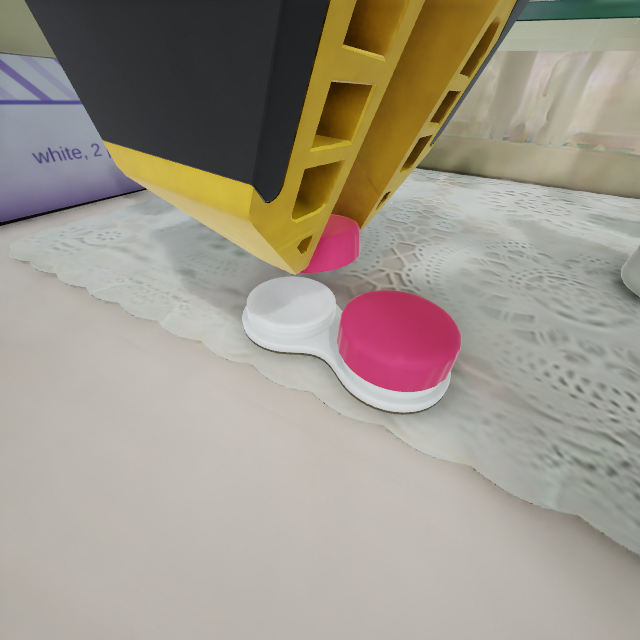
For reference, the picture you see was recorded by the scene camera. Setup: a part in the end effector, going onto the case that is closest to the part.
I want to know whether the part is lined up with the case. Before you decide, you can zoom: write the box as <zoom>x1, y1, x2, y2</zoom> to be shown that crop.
<zoom>190, 220, 390, 420</zoom>
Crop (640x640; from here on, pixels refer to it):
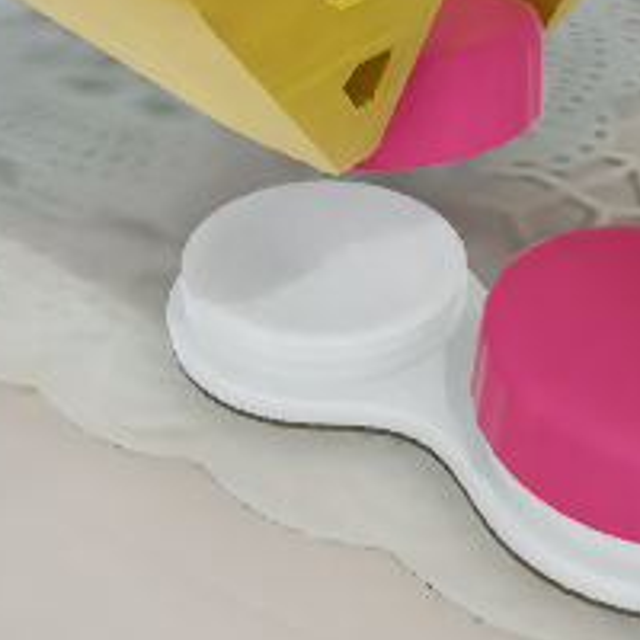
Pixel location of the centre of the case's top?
(325, 250)
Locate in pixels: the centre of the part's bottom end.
(397, 106)
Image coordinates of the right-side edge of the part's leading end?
(543, 94)
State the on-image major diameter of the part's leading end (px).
295
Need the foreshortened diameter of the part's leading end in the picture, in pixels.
112
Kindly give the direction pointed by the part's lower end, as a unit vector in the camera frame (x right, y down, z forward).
[0.07, 0.81, 0.58]
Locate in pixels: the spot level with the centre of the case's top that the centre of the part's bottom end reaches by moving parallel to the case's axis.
(395, 183)
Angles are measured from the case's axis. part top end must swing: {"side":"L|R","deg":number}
{"side":"R","deg":6.0}
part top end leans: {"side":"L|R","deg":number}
{"side":"L","deg":6.0}
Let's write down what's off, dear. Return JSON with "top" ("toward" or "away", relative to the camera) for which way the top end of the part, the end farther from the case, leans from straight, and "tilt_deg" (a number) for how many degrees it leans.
{"top": "away", "tilt_deg": 4.3}
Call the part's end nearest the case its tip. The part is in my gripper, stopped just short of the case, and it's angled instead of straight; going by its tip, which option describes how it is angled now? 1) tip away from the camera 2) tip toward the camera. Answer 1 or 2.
2
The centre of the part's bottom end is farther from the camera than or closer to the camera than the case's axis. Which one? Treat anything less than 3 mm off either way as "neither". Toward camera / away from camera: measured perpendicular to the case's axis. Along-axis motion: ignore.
Farther
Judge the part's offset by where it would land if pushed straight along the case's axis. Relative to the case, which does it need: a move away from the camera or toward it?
toward
